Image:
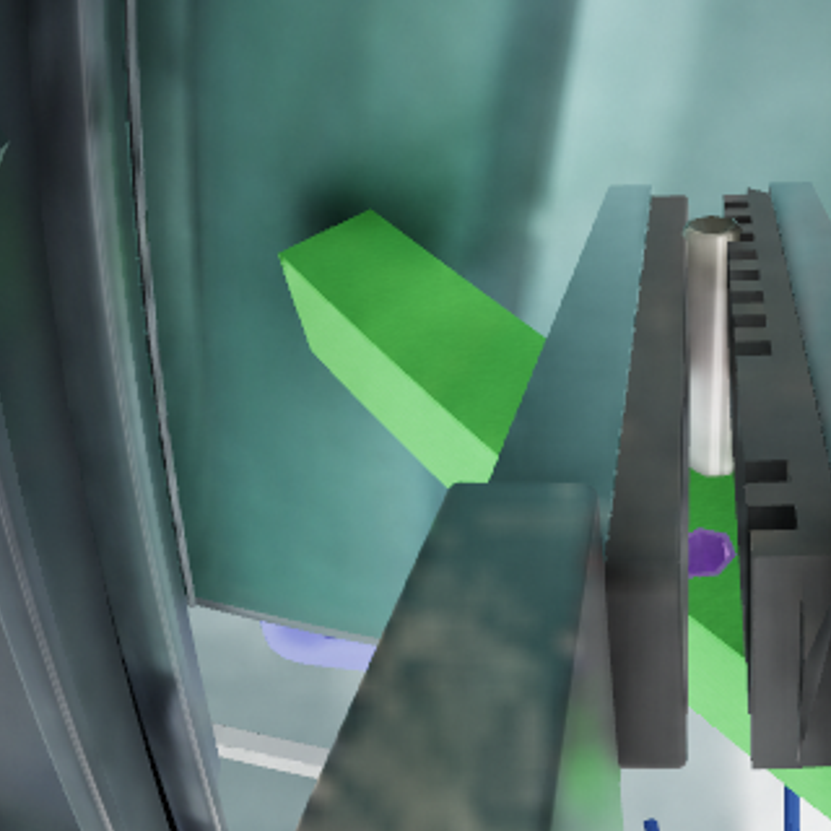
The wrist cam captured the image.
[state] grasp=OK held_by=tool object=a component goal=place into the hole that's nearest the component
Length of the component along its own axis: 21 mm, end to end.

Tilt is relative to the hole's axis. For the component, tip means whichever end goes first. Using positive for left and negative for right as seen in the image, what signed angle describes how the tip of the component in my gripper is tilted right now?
6°
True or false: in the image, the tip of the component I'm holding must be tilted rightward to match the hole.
True
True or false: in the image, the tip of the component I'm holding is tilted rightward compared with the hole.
False
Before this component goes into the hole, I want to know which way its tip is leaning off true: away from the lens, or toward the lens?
Toward the lens
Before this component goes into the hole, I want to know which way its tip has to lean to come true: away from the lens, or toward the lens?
Away from the lens
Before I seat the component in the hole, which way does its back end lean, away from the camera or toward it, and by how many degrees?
Away from the camera, by 9 degrees.
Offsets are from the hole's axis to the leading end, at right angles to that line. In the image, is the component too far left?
No
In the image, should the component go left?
Yes
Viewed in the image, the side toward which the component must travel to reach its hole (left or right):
Left
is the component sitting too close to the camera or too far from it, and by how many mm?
too close to the camera, 2.5 mm
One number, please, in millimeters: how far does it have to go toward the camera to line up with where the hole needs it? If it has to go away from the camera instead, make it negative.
-2.5 mm
